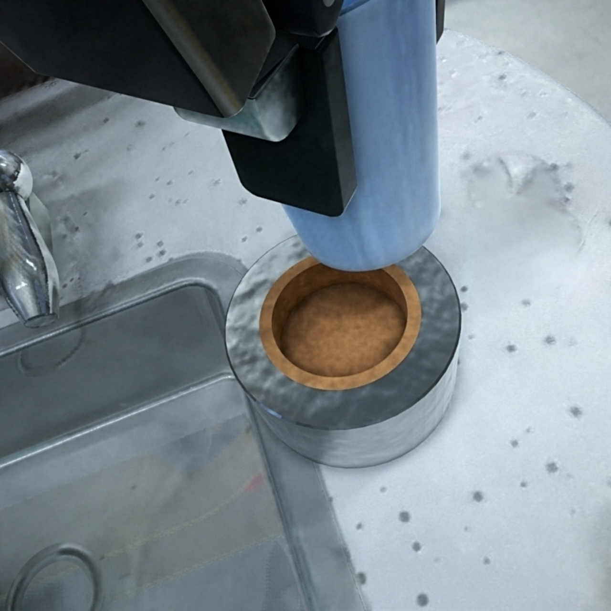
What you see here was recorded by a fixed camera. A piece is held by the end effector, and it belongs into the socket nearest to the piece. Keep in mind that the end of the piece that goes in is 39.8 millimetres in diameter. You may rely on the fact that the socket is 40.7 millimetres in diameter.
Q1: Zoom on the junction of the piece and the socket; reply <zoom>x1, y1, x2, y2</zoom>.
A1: <zoom>160, 140, 540, 520</zoom>
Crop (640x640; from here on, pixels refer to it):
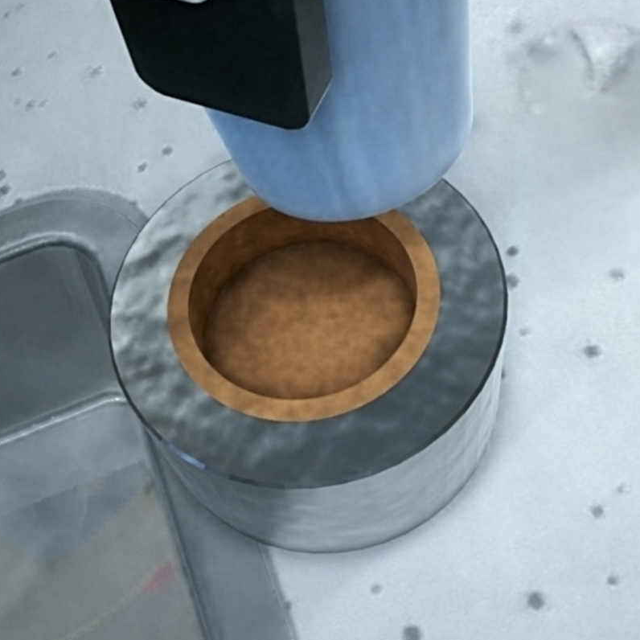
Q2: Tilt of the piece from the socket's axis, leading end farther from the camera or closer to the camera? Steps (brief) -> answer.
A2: If it were straight, the piece would be seen about 41° from end-on
It's seen about 45° from end-on
Its tail end leans 45 - 41 = 4° farther from the camera, so its leading end points closer to the camera
Final answer: closer
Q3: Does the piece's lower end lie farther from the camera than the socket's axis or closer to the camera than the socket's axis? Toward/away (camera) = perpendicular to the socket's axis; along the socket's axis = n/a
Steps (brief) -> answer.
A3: Leading end at [352, 131], socket at [300, 294]
Gap along the axis ≈ 25.2 mm
Pushed straight in, it lands at [363, 222]
Its miss has a component of 59.1 px farther from the camera
Scale that way ≈ 4.65 px/mm
Offset = 59.1 / 4.65 = 12.7 mm
Final answer: farther
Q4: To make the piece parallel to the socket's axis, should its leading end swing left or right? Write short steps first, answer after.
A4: Leading end at [352, 131]
10 mm back along its center line: [339, 86]
If it were straight, that would be at [346, 88]
The difference has a component of 6.9 px left
At about 6.66 px/mm, that's 6.9 / 6.66 = 1.0 mm
Its tail end leans asin(1.0 / 10) = 6° that way, so its leading end points right
Final answer: left
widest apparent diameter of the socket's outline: 231 px
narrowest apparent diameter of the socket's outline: 195 px
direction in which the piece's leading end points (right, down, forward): [0.29, 0.57, 0.77]
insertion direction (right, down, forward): [0.18, 0.52, 0.83]
